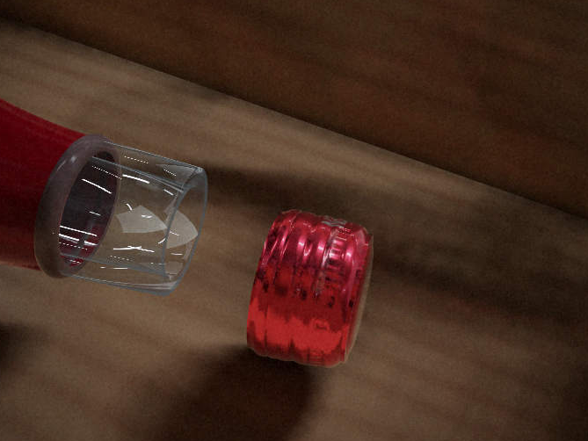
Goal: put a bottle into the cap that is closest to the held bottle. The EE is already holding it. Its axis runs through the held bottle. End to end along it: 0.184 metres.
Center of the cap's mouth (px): (268, 279)
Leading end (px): (183, 231)
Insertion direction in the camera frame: [0.98, 0.20, -0.01]
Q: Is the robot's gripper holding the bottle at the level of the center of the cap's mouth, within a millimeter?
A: No
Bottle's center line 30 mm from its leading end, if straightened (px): (25, 198)
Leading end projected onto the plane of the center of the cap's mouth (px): (268, 249)
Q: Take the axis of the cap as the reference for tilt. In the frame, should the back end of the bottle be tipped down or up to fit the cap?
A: down
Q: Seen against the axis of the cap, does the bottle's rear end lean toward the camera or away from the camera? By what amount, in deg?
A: Toward, 1°
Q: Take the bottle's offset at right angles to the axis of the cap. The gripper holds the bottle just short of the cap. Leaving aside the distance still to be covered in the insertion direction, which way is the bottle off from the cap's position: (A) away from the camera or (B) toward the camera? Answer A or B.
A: B
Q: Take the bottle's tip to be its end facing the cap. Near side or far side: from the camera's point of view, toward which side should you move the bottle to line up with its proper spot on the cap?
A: Far side
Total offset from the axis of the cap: 9.2 mm
